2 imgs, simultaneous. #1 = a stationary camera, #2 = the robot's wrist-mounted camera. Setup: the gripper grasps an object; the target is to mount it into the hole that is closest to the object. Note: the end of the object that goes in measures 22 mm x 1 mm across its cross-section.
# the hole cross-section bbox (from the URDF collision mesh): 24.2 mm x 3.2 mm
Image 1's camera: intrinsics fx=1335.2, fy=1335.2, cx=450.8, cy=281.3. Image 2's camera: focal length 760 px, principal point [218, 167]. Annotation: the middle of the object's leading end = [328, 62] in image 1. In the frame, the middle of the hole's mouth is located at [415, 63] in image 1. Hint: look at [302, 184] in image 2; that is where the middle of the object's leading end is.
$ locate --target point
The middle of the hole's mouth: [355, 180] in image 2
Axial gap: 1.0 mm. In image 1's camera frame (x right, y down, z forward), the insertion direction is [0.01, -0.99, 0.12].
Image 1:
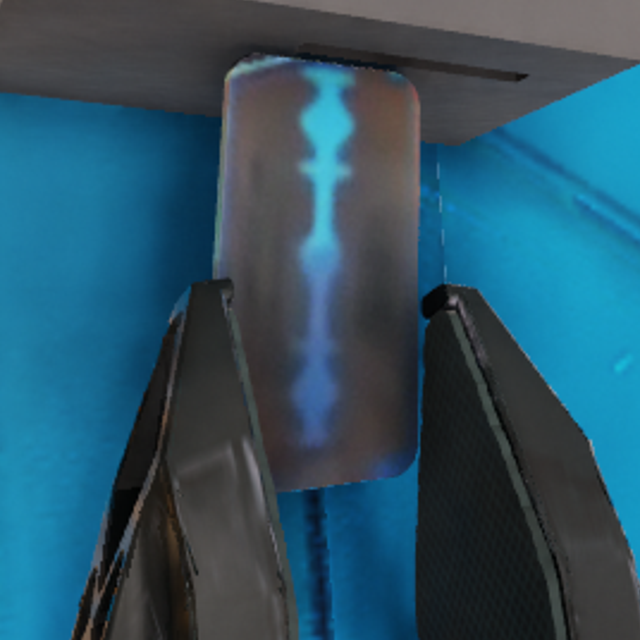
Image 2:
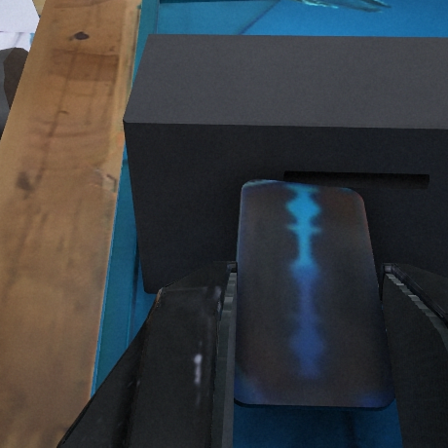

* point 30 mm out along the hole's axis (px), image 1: [413, 370]
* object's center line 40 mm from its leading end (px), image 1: [309, 483]
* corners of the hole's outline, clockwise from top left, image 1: [292, 51], [304, 42], [531, 74], [516, 82]
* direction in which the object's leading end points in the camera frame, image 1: [0.04, -1.00, 0.01]
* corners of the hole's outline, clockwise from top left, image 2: [283, 170], [430, 174], [427, 189], [283, 185]
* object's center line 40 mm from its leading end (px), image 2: [309, 404]
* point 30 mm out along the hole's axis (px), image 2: [370, 317]
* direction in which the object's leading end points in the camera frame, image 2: [0.06, -0.70, 0.71]
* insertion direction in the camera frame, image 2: [0.07, -0.62, 0.78]
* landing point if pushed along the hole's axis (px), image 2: [302, 180]
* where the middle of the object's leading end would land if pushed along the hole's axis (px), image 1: [328, 52]
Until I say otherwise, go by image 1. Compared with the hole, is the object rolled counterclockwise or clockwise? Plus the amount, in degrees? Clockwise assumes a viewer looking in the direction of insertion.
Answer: clockwise, 8°
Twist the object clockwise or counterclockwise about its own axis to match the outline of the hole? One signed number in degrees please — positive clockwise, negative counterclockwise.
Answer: -8
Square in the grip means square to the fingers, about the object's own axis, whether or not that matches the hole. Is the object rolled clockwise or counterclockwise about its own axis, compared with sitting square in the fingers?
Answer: clockwise
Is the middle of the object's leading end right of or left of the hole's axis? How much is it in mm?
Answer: left, 8.4 mm
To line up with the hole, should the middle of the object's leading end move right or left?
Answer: right
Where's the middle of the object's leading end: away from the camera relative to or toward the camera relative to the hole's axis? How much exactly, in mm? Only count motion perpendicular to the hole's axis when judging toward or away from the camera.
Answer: toward, 3.0 mm
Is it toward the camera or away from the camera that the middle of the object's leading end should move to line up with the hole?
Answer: away
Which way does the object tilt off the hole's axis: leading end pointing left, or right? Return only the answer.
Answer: right
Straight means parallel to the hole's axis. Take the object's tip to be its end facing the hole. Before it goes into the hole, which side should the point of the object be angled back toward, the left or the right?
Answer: It should be angled back toward the left.
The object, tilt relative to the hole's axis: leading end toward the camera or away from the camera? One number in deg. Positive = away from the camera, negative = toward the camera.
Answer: -7
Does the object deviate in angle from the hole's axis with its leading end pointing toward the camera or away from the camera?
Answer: toward
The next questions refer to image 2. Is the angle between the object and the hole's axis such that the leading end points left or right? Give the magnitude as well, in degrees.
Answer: 0°
